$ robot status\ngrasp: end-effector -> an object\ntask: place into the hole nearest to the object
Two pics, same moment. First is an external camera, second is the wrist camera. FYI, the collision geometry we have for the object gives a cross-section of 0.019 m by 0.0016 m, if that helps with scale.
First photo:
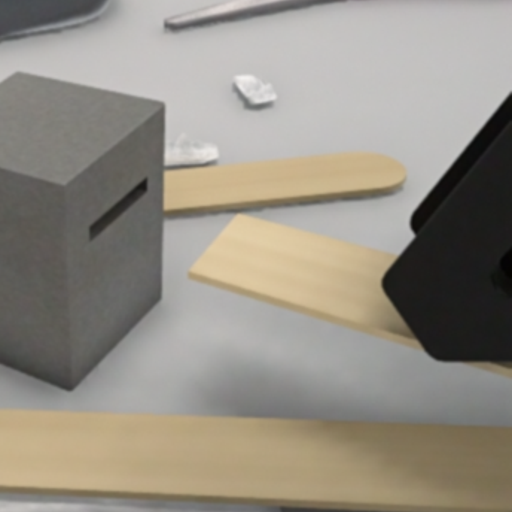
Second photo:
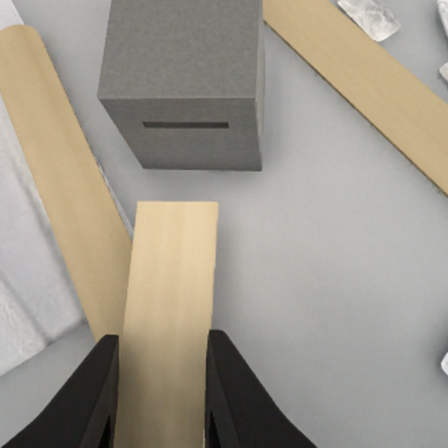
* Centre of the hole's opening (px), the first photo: [119, 208]
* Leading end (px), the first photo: [213, 245]
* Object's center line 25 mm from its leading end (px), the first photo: [359, 286]
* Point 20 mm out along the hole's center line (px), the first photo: [221, 237]
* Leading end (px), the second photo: [177, 202]
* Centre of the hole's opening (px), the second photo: [185, 125]
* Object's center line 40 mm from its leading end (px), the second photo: [161, 387]
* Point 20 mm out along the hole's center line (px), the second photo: [178, 204]
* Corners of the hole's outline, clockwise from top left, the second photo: [142, 122], [228, 122], [229, 128], [145, 127]
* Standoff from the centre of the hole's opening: 1.89 cm
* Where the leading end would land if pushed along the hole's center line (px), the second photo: [184, 128]
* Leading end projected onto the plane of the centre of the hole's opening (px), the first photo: [117, 217]
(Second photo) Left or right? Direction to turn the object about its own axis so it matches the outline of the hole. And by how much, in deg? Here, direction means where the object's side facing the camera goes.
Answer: Right, 4 deg
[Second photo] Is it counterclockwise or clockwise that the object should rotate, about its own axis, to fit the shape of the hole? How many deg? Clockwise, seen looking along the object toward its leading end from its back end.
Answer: Clockwise, 4 deg
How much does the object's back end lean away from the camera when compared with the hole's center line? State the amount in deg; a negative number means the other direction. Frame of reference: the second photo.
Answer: 0
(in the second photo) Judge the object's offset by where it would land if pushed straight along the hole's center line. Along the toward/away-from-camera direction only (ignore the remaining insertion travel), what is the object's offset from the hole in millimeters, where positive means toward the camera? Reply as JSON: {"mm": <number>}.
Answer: {"mm": -1.7}
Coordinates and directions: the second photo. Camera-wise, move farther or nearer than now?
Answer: Nearer
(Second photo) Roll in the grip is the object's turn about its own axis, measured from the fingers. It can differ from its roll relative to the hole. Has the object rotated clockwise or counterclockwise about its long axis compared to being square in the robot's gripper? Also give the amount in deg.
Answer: Counterclockwise, 15 deg
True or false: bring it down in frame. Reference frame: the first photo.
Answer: False
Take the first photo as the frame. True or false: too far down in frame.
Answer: True
